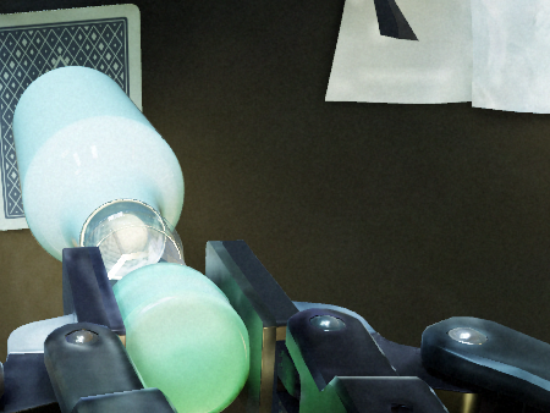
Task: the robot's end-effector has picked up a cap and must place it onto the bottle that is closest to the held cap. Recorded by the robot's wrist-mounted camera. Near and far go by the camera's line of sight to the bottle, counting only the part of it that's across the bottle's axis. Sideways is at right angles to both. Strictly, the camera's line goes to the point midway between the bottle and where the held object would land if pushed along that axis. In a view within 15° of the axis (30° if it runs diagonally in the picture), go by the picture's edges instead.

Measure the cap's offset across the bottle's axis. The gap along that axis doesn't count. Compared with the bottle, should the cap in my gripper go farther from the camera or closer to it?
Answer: It should go farther from the camera.
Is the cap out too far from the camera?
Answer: No
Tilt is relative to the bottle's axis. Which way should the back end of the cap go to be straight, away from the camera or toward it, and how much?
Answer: Away from the camera, 9 degrees.
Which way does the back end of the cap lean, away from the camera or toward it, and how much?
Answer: Toward the camera, 9 degrees.
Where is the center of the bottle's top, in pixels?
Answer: [145, 291]
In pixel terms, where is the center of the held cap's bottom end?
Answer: [162, 325]
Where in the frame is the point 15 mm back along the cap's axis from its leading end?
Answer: [177, 350]
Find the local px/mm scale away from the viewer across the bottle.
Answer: 4.1
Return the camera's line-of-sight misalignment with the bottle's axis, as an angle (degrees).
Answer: 27
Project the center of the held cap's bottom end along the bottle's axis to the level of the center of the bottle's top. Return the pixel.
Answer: [144, 284]
